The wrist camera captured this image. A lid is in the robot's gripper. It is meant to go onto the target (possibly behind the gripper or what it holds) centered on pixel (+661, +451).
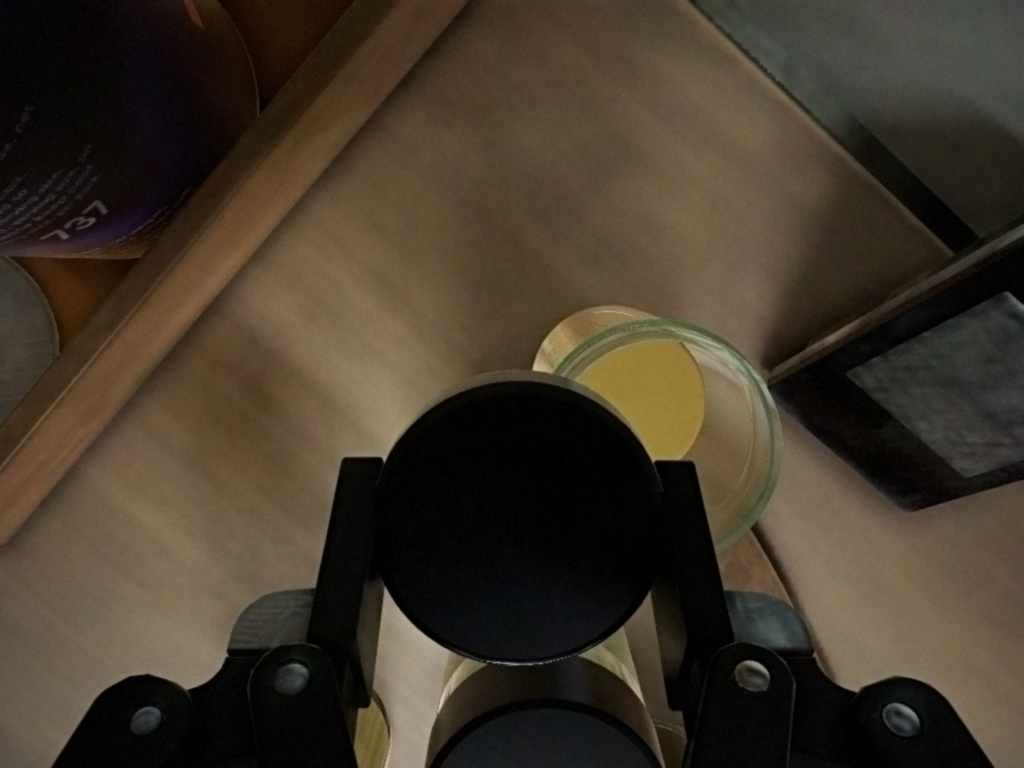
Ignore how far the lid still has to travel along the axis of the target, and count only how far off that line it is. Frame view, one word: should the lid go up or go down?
up
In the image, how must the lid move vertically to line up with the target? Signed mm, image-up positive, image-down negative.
+9.5 mm
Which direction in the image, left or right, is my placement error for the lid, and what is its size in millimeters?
Left, 26.5 mm
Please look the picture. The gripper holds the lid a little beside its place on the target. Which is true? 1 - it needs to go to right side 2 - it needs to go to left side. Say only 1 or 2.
1
